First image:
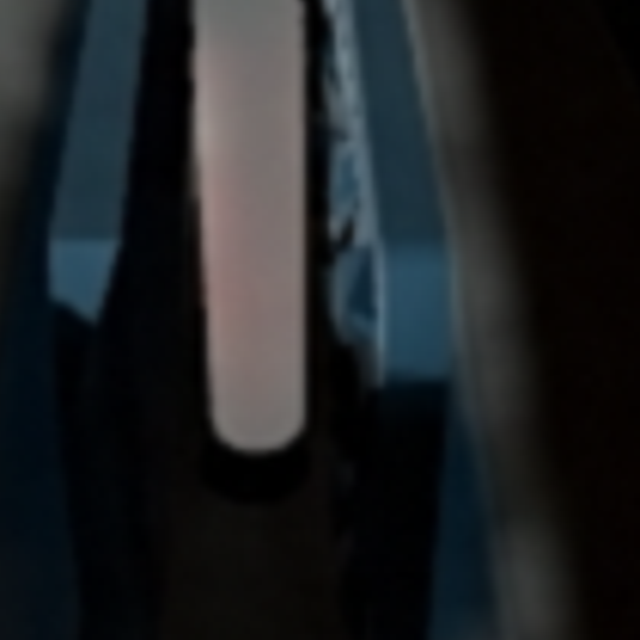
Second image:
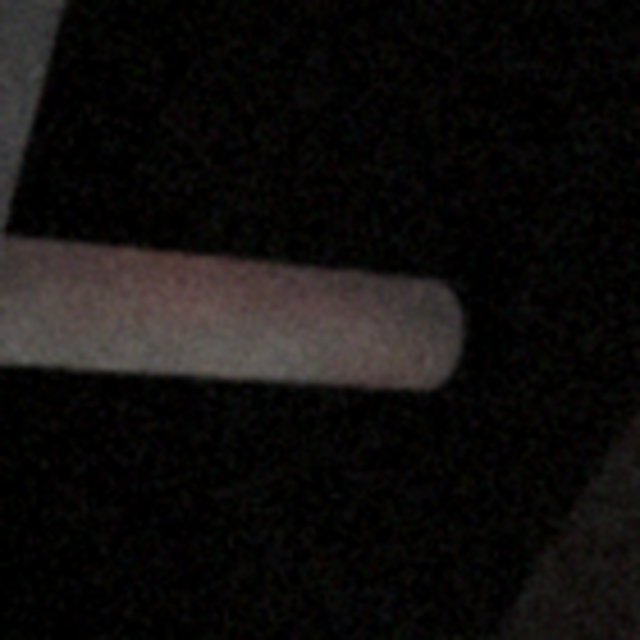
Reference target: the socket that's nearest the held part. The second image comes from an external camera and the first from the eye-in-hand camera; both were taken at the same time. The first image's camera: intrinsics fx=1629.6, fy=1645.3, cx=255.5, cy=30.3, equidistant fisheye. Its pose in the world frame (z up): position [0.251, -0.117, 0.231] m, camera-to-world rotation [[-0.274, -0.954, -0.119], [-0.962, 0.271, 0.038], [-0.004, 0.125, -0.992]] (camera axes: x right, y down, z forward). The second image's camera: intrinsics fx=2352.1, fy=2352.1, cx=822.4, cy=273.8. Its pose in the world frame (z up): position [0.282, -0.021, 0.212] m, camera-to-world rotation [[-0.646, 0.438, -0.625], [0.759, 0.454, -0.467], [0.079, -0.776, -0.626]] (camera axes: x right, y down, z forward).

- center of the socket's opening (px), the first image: [254, 463]
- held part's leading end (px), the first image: [258, 421]
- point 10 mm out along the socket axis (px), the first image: [252, 362]
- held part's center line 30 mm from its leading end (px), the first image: [249, 96]
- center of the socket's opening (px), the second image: [479, 309]
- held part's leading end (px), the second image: [435, 335]
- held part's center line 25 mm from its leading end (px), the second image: [60, 304]
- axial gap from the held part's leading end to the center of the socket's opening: 2.3 mm
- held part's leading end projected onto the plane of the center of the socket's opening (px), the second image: [465, 335]
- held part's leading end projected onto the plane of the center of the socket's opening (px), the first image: [258, 442]
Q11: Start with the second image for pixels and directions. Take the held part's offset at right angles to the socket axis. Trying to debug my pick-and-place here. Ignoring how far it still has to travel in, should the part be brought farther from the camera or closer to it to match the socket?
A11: Closer
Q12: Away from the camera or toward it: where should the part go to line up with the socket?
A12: Toward it
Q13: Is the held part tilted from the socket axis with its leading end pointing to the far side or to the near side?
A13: far side
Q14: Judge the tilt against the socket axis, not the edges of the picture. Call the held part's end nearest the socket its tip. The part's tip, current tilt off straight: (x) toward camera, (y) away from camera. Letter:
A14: y
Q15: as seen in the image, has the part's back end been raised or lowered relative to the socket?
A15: it's been raised.
